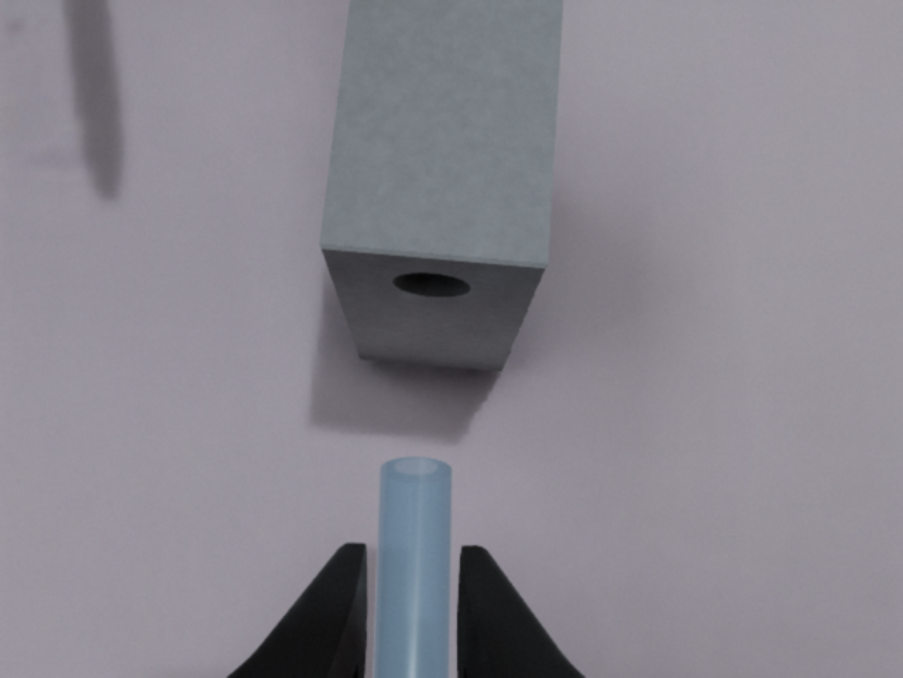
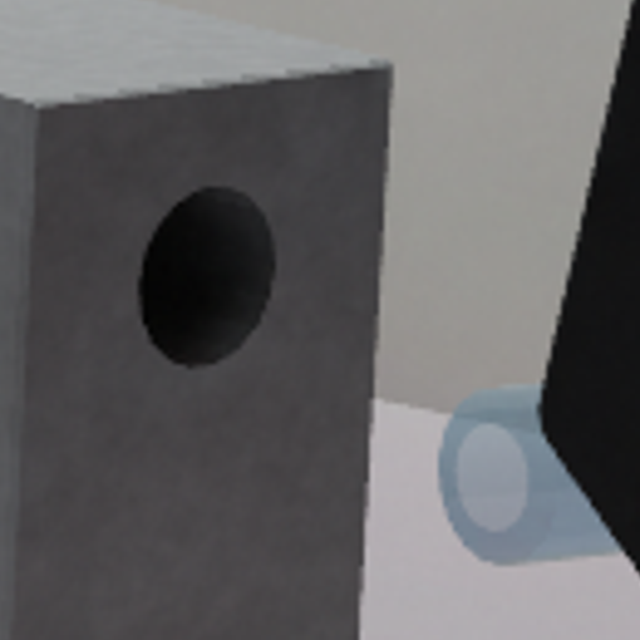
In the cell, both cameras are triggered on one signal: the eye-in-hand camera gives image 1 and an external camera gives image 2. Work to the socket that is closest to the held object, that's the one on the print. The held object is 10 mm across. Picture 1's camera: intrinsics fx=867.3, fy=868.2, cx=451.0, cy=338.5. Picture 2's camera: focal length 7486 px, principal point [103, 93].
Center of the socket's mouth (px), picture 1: [431, 285]
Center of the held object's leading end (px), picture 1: [415, 467]
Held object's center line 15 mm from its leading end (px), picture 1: [413, 577]
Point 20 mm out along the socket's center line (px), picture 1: [418, 431]
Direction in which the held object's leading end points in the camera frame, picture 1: [0.00, -0.87, 0.50]
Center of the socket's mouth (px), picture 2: [207, 276]
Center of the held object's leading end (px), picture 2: [492, 477]
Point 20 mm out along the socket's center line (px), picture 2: [450, 345]
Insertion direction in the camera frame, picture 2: [-0.66, -0.17, 0.73]
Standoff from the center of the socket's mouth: 23.9 mm
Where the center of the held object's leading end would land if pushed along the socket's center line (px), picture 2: [200, 390]
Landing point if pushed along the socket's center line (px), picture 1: [431, 299]

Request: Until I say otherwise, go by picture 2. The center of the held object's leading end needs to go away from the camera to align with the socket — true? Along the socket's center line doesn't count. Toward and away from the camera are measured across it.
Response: No

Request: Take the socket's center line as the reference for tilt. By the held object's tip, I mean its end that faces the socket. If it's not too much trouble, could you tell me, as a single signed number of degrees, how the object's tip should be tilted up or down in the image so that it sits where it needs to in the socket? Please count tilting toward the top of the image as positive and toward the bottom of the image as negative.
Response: +17°

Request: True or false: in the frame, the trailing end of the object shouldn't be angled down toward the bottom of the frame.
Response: False

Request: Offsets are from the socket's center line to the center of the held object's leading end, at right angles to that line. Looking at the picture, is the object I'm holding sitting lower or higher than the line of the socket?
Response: lower

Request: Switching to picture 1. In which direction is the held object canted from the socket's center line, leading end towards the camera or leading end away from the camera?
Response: Away

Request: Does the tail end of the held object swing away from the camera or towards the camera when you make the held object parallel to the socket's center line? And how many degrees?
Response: 16 deg away

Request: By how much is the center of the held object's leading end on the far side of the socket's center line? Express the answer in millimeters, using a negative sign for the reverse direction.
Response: 6.7

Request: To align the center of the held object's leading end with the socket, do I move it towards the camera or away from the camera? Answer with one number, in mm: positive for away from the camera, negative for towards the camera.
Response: -6.7
